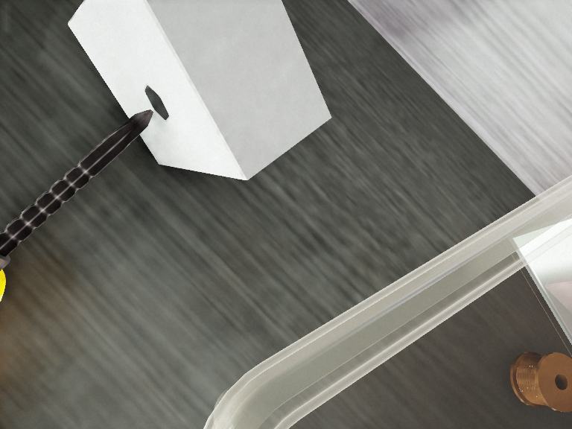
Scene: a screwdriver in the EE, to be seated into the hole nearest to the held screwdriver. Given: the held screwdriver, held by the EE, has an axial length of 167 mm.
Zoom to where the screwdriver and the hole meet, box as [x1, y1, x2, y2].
[60, 20, 220, 180]
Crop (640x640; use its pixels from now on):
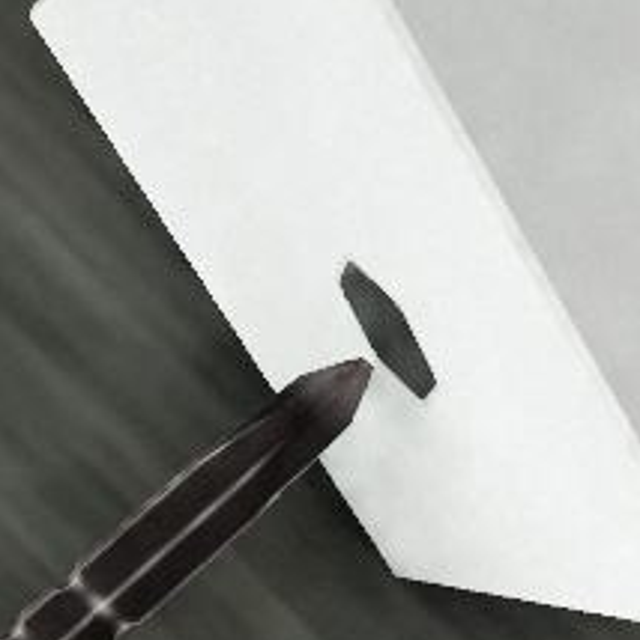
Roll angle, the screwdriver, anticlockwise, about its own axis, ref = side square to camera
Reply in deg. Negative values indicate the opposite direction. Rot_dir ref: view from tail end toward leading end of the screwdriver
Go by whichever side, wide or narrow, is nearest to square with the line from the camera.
-21
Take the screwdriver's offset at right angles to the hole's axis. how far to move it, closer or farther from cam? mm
closer, 1 mm
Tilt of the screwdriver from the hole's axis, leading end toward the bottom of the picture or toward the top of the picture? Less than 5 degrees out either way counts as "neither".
Up
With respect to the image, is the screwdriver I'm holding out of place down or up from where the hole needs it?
down
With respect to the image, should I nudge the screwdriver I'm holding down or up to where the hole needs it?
up
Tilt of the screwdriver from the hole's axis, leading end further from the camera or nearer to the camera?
Nearer
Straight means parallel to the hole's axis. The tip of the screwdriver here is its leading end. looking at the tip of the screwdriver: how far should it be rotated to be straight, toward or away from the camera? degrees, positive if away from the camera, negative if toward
+8°
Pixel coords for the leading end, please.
(368, 362)
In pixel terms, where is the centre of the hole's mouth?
(387, 332)
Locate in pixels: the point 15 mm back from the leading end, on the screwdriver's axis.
(213, 500)
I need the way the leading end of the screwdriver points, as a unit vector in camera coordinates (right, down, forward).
[0.68, -0.71, 0.19]
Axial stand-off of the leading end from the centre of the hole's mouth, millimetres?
2 mm
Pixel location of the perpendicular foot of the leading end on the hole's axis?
(363, 346)
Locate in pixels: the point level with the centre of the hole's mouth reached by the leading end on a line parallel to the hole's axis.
(391, 347)
